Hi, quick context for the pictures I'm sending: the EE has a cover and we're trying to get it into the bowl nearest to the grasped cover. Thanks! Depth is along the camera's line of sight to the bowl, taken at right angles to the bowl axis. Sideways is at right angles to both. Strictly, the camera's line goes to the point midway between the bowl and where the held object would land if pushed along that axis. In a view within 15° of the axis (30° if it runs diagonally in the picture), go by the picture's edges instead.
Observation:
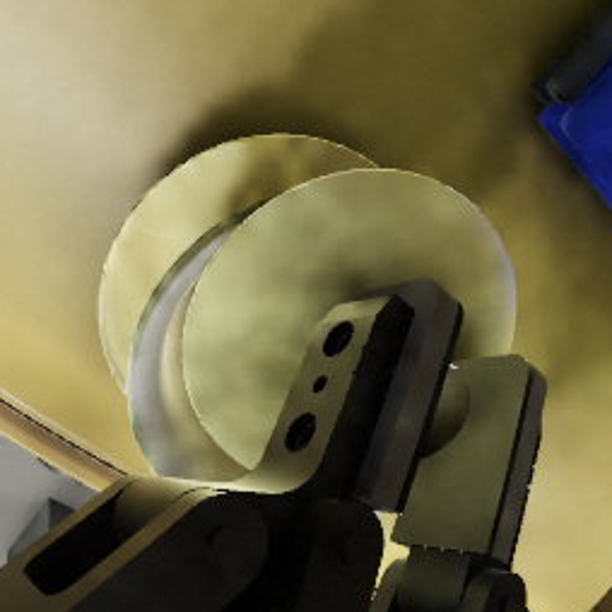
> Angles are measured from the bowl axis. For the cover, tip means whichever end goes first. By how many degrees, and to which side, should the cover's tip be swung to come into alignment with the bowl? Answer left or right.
2 degrees, left

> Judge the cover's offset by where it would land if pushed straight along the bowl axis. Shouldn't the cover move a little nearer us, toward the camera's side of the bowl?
No

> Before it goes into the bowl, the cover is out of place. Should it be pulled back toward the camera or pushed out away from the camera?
Pushed out

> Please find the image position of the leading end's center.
[361, 343]

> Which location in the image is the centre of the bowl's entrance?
[328, 380]

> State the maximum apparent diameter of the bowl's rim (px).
367 px

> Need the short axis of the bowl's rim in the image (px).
307 px

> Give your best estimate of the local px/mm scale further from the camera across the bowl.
3.7

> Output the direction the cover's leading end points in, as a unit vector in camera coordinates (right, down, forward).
[-0.36, -0.25, 0.90]

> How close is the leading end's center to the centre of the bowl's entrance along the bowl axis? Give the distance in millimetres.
7 mm

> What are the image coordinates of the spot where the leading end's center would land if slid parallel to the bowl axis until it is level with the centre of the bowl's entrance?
[350, 330]

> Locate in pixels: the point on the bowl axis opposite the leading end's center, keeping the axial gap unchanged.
[338, 394]
